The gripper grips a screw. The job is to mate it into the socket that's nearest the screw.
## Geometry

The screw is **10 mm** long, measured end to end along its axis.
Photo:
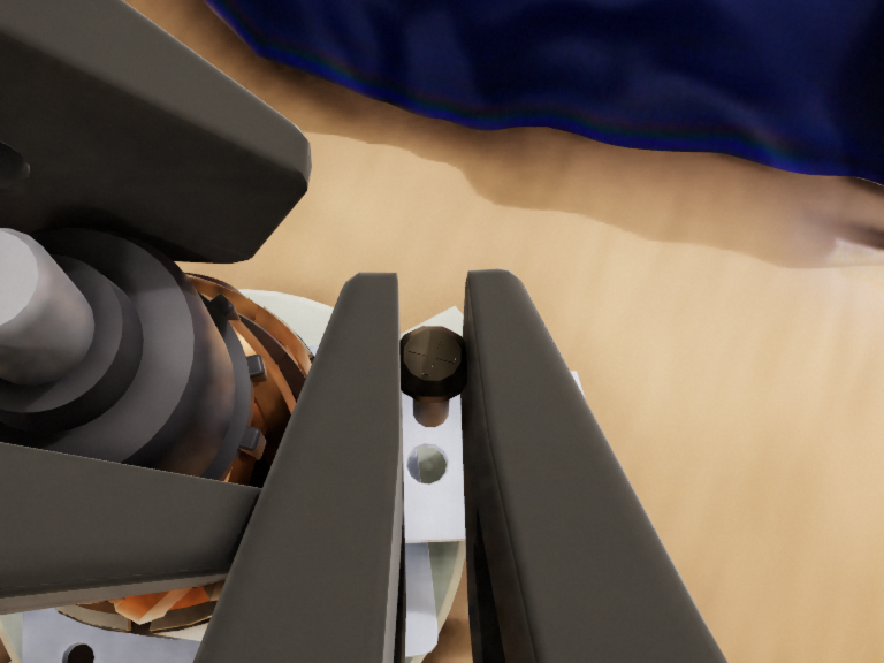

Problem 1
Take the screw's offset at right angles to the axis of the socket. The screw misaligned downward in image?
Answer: Yes

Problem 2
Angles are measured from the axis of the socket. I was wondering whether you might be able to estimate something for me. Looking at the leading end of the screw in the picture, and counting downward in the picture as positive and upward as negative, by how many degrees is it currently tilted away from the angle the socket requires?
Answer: +9°

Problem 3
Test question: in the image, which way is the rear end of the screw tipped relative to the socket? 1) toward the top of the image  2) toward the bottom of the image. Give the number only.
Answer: 1
